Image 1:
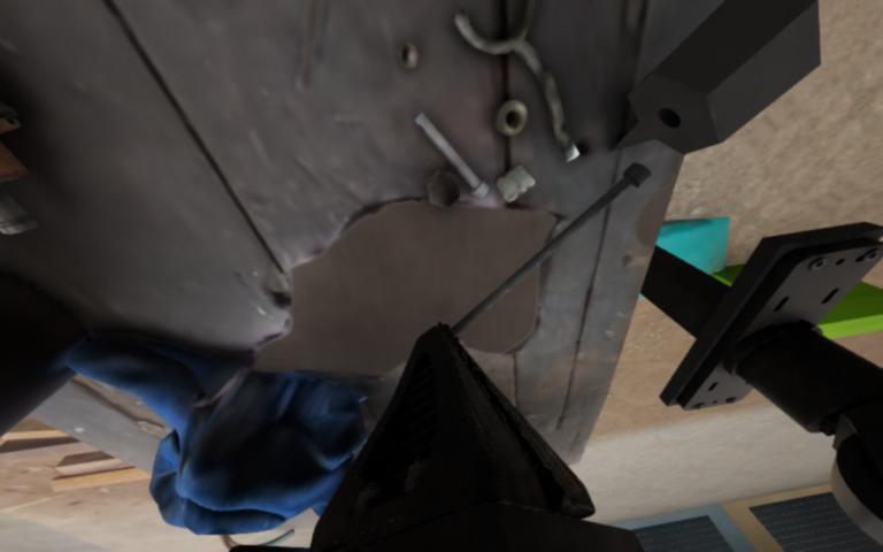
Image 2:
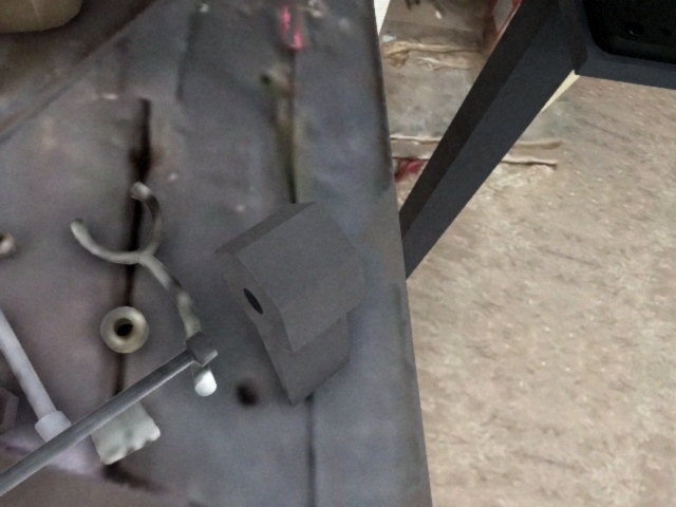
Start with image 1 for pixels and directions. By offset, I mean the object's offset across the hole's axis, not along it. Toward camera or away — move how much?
3.0 mm away from the camera.
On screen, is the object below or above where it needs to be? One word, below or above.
below
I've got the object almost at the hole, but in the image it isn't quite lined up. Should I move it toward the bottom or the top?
top
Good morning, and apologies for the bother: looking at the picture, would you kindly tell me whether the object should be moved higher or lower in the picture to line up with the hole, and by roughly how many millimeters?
Higher, by 7.0 mm
